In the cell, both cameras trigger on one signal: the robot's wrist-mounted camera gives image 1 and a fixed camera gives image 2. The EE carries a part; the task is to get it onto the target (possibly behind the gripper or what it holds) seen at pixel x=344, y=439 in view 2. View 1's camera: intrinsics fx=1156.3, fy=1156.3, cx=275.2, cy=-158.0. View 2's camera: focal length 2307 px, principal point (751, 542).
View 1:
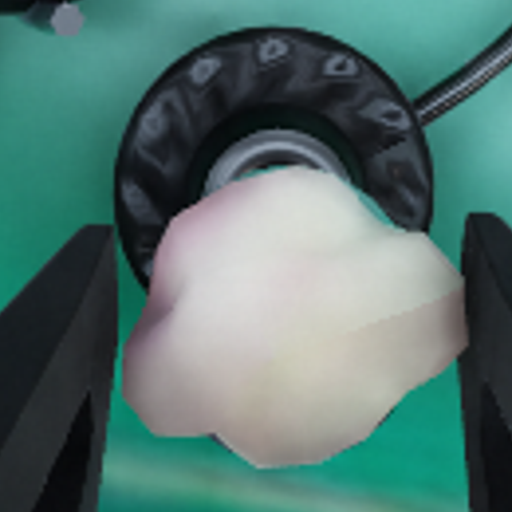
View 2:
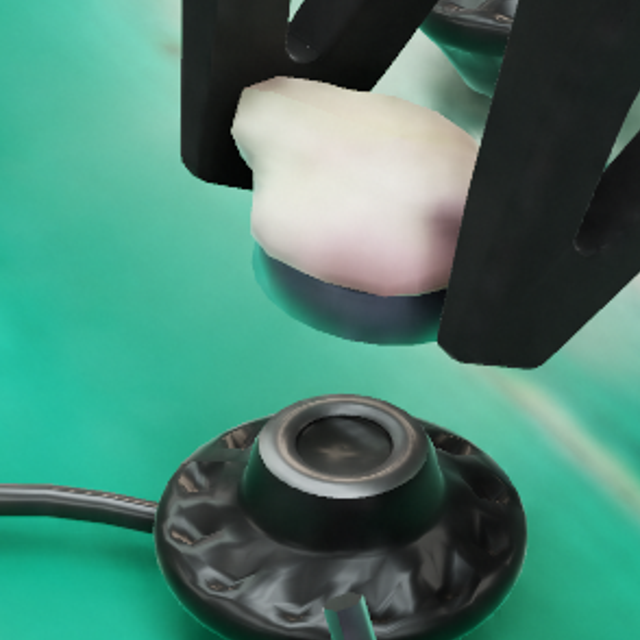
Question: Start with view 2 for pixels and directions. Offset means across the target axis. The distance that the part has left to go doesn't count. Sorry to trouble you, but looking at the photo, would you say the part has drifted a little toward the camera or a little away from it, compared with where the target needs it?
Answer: away
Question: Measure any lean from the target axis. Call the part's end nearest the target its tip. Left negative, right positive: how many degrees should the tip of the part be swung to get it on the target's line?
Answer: 5.5°
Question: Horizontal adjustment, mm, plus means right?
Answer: -2.9 mm
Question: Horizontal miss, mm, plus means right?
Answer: 2.9 mm
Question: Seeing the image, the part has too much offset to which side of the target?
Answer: The right
